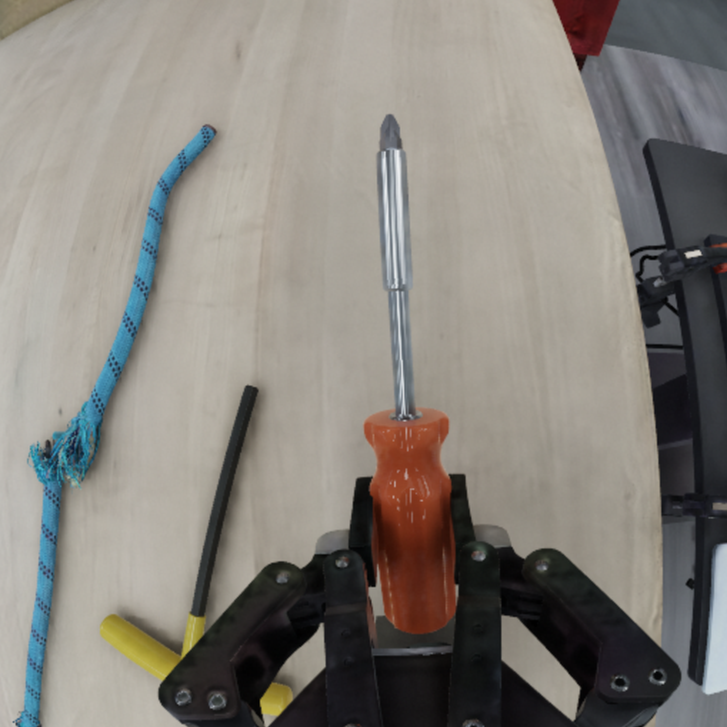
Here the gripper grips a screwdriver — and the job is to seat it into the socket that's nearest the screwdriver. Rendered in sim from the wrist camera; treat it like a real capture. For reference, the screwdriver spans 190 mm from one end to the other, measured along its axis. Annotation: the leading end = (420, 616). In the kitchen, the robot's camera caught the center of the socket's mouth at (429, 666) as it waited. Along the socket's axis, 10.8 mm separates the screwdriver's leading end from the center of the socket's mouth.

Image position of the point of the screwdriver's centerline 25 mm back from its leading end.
(416, 566)

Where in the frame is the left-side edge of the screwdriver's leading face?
(388, 618)

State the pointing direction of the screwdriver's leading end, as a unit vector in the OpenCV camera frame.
[0.05, 0.97, 0.24]

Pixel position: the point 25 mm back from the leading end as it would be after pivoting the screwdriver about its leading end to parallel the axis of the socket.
(415, 566)

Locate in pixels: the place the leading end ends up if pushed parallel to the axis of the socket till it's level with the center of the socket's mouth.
(422, 634)

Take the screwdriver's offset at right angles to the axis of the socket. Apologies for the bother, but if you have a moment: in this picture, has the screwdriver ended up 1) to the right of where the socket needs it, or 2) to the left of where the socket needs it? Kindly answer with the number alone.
2

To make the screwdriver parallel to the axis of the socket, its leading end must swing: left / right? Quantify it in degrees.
right, 1°

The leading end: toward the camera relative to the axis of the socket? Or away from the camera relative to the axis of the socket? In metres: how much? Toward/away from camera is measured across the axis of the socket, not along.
away, 0.020 m

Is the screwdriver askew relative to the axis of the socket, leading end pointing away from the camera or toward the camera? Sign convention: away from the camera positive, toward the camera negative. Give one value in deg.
0
